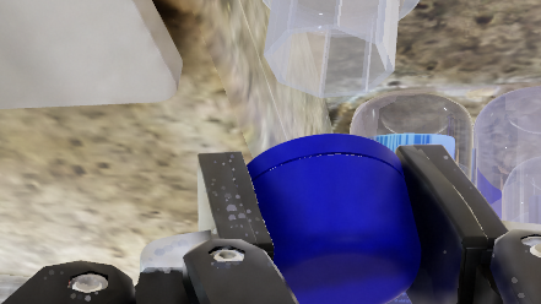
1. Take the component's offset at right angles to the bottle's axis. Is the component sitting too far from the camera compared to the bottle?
Yes
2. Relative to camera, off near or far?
Far
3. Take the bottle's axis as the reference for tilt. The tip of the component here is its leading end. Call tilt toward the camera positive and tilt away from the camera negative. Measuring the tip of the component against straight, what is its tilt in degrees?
-6°
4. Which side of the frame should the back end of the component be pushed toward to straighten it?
Left
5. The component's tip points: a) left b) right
a
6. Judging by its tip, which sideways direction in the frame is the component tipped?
Left
